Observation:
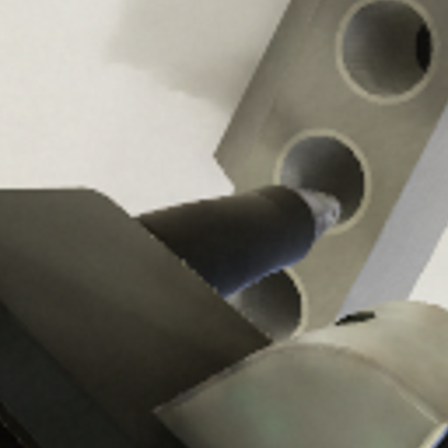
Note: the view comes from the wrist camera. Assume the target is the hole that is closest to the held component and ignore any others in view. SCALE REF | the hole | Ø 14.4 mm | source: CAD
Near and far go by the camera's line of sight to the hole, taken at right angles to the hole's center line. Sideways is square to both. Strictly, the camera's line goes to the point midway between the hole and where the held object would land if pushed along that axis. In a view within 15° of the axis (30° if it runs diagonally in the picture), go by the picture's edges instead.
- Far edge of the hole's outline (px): (282, 195)
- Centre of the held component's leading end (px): (327, 208)
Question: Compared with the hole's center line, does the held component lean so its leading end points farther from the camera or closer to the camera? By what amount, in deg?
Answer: 5° farther
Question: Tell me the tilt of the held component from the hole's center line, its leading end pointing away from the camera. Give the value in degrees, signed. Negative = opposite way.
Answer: 5
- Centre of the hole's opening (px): (321, 182)
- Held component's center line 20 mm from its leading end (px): (275, 226)
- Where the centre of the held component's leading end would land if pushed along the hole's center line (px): (329, 207)
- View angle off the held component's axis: 22°
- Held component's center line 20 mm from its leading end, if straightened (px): (264, 231)
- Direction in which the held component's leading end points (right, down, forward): [0.38, 0.06, 0.92]
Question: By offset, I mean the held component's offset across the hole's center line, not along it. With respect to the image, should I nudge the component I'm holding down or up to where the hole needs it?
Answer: up
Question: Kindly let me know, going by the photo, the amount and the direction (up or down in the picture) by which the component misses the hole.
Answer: Down, 4 mm
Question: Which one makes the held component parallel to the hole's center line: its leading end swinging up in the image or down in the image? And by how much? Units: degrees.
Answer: 0°
